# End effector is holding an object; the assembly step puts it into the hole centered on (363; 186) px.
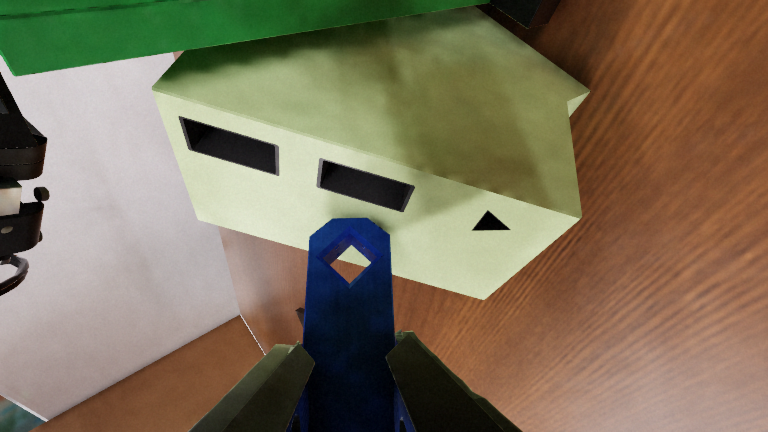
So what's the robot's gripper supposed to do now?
Tilt the object's back end 14° to the left and 4° toward the viewer, pivoting on its leading end. Twist it 10° clockwise, as seen from its back end. Shift the object 13.0 mm toward the viewer. Then guide it straight in.
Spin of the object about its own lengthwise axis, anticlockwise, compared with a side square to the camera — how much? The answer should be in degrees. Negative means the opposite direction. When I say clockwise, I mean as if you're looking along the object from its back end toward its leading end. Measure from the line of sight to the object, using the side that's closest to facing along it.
3
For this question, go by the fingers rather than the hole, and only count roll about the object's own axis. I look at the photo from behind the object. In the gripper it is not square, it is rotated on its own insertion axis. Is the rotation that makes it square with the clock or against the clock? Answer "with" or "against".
with
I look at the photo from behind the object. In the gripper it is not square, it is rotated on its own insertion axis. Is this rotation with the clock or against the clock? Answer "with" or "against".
against
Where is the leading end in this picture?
(350, 225)
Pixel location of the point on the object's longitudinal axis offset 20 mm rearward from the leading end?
(350, 309)
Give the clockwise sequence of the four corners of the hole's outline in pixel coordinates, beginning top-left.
(323, 159), (411, 186), (400, 210), (319, 187)
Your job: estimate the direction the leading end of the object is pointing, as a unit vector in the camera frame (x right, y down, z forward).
[-0.04, -0.88, 0.48]
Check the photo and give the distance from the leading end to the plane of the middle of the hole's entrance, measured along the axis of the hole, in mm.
2.2
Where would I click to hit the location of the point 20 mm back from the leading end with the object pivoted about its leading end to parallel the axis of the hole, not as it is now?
(327, 303)
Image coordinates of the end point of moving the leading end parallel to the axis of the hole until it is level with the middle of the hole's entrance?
(353, 218)
